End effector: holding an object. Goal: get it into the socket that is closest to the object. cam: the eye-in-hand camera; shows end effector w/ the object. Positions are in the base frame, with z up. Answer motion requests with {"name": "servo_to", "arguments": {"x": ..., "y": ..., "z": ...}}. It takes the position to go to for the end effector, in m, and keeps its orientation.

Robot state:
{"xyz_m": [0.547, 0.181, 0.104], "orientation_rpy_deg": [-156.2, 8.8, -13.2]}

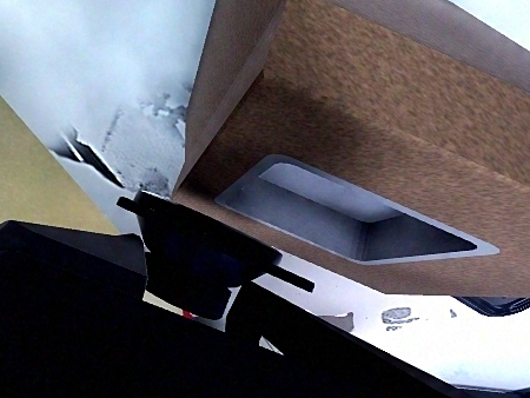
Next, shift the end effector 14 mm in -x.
{"name": "servo_to", "arguments": {"x": 0.533, "y": 0.181, "z": 0.104}}
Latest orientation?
[-156.2, 8.8, -13.2]
